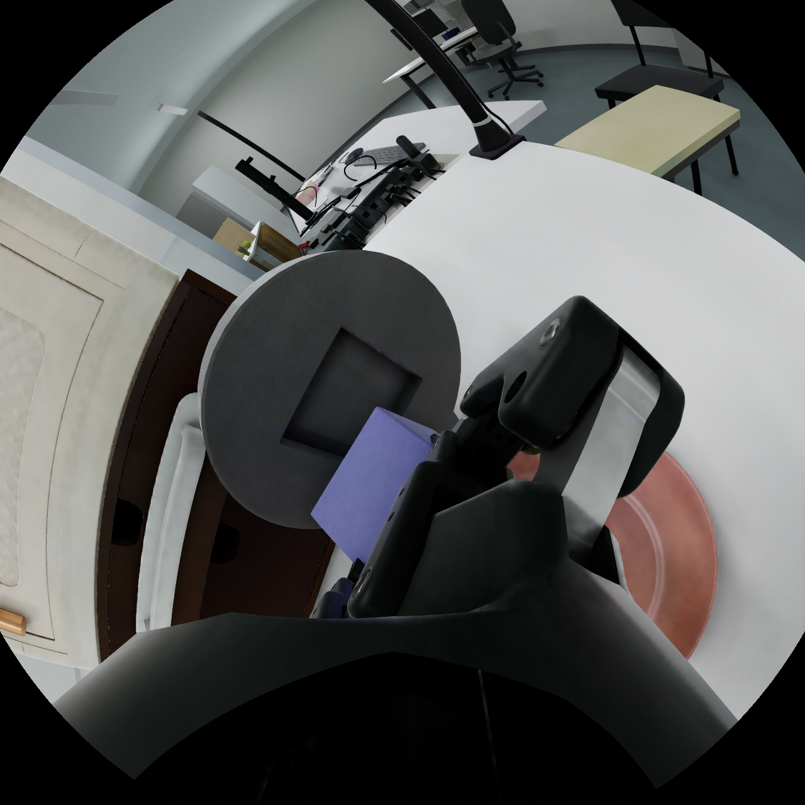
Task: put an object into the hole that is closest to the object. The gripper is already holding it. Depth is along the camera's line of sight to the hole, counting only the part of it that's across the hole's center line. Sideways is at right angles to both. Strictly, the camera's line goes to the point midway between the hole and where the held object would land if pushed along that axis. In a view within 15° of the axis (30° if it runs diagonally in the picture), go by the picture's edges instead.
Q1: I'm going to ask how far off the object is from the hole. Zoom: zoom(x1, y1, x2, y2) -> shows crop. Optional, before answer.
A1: zoom(110, 270, 510, 670)
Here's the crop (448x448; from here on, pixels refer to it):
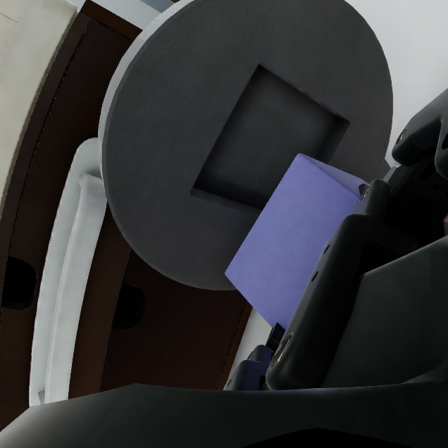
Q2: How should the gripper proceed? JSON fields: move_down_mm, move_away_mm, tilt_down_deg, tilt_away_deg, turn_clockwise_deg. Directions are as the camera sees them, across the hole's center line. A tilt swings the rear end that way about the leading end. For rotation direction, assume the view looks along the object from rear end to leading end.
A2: {"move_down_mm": -17.7, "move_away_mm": -21.6, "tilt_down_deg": -2, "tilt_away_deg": -14, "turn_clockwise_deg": 1}
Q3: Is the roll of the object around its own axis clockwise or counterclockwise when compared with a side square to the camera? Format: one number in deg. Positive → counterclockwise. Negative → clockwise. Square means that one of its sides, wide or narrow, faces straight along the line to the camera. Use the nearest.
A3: 18
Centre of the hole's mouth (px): (278, 154)
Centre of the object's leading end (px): (299, 221)
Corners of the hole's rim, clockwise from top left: (260, 60), (351, 122), (293, 226), (188, 194)
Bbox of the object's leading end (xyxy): [222, 151, 361, 273]
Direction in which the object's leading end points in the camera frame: [-0.70, -0.48, 0.52]
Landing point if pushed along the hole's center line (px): (281, 206)
